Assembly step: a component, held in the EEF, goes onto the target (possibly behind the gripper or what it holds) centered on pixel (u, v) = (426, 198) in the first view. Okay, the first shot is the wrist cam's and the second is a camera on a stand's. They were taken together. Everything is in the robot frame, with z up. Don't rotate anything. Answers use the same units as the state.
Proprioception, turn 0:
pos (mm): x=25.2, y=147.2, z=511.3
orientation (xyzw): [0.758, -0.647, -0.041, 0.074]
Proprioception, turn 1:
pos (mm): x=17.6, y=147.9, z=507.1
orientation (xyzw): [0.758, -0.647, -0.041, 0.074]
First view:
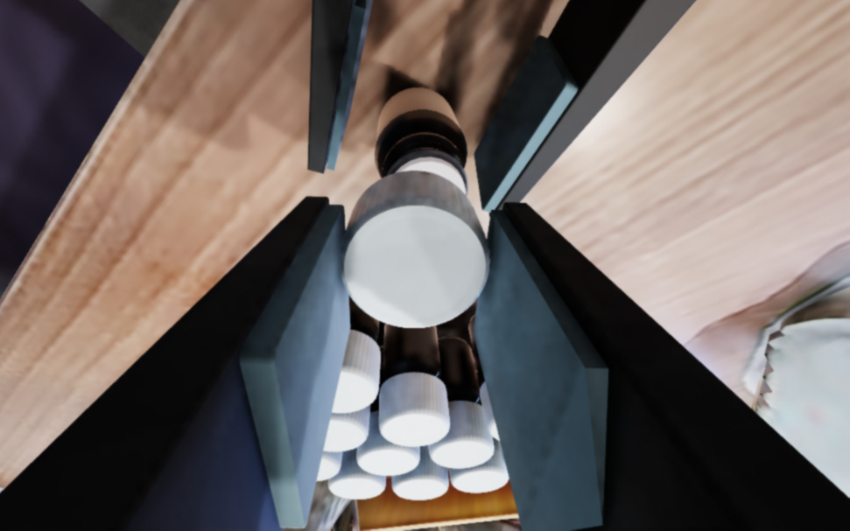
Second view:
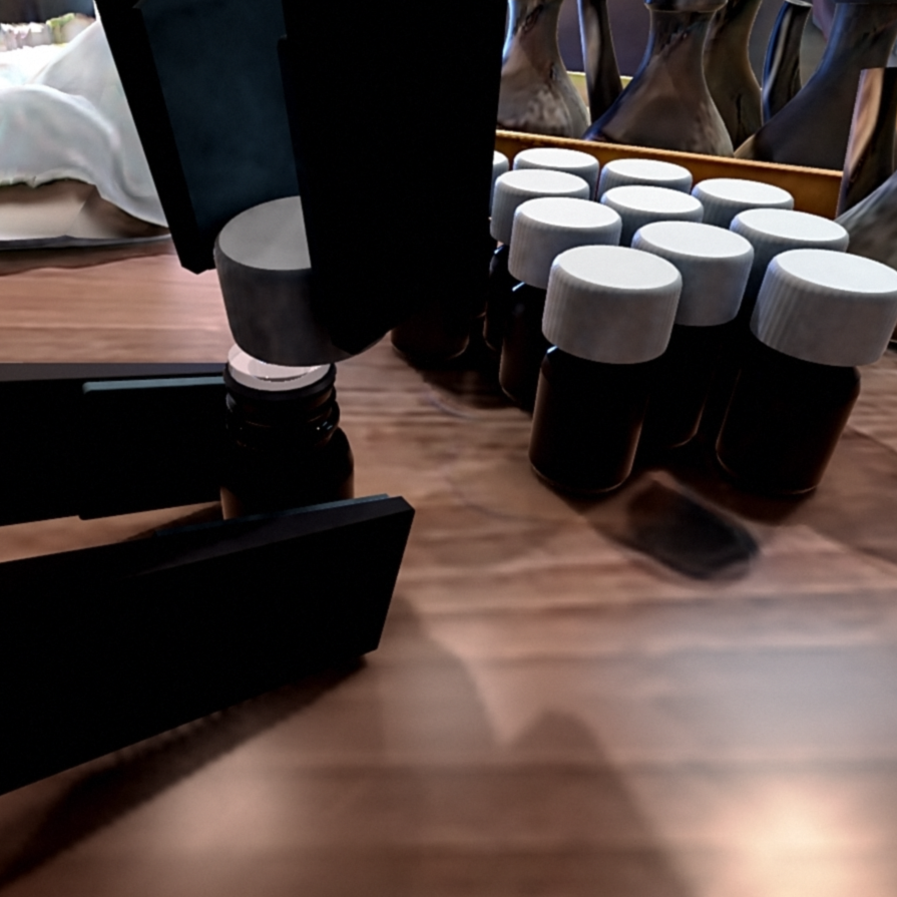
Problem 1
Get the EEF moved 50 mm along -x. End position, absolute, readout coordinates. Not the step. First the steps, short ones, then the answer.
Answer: Now at x=17.6, y=147.9, z=507.1
Move by x=-50.0, y=0.0, z=0.0
x: 17.6 - 50.0 = -32.4
y: 147.9 + 0.0 = 147.9
z: 507.1 + 0.0 = 507.1
Final answer: x=-32.4, y=147.9, z=507.1
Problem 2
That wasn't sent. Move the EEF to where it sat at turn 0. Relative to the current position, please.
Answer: x=7.6, y=-0.7, z=4.2
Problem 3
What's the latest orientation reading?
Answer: [0.758, -0.647, -0.041, 0.074]
